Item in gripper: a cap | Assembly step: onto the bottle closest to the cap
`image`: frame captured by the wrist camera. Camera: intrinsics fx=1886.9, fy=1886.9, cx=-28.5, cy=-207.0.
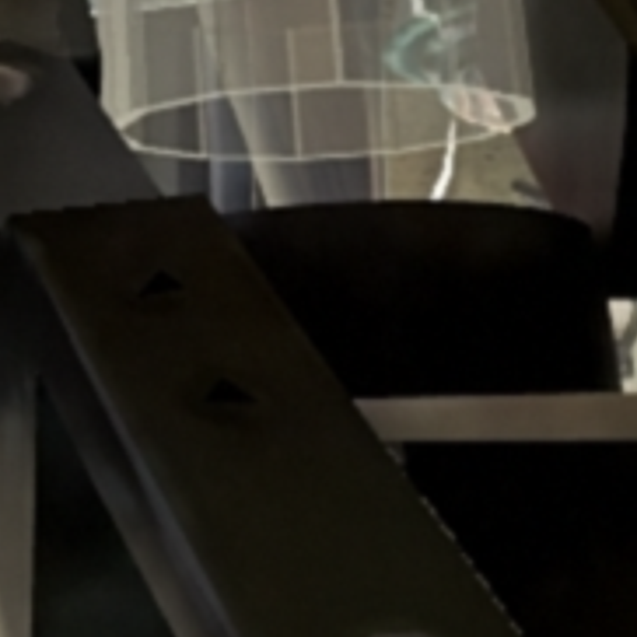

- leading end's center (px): (327, 254)
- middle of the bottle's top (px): (316, 125)

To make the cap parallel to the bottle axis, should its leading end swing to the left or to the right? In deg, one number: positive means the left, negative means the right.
-1.1
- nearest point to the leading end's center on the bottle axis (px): (327, 259)
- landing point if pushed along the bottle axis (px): (316, 117)

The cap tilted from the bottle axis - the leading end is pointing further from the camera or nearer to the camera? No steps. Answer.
further

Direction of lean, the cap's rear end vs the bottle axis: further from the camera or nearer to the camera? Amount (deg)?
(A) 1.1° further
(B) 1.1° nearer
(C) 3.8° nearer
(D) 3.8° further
C
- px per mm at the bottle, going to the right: 12.3

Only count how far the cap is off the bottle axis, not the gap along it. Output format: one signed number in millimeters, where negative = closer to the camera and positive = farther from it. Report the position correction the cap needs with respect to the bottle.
3.4

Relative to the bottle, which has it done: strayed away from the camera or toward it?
toward
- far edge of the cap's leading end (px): (331, 296)
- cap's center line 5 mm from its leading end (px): (334, 320)
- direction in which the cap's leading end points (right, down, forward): [-0.03, -0.91, 0.41]
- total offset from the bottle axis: 3.4 mm
